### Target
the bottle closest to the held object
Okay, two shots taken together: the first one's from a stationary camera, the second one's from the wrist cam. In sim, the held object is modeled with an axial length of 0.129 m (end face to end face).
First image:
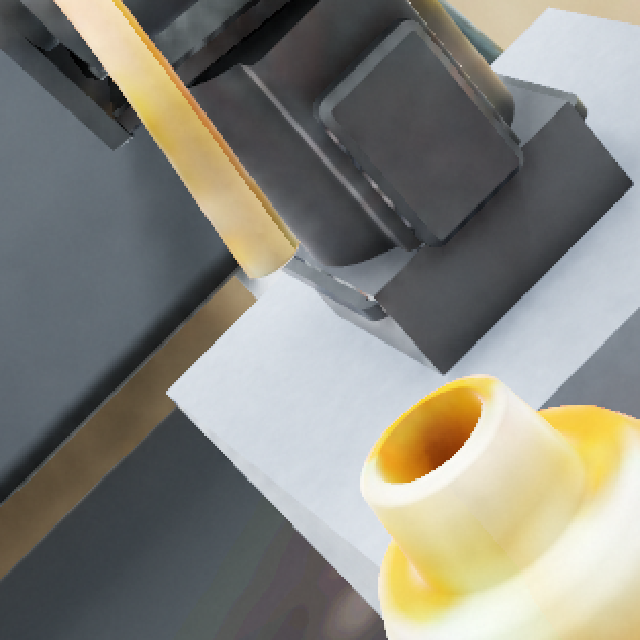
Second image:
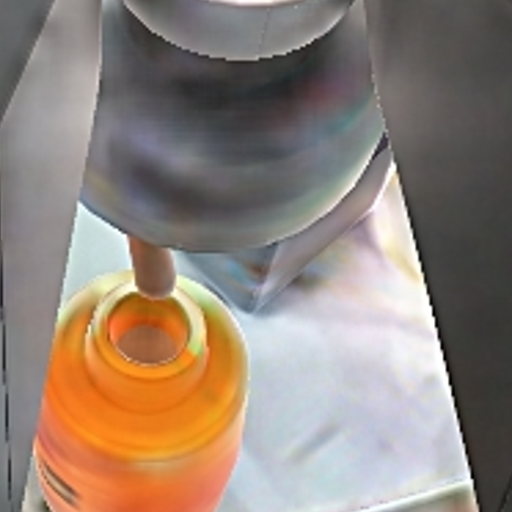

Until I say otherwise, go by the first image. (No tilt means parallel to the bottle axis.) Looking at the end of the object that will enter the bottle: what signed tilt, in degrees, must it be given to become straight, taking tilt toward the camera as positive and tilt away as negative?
-9°
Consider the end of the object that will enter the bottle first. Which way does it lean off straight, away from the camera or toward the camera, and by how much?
Toward the camera, 9°
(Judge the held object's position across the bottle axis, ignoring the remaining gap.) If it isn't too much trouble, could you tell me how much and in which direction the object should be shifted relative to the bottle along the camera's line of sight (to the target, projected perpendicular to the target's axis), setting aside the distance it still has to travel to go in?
3 mm toward the camera
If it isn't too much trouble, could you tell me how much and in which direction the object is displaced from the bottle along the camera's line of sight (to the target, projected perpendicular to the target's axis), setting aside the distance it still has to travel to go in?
3 mm away from the camera
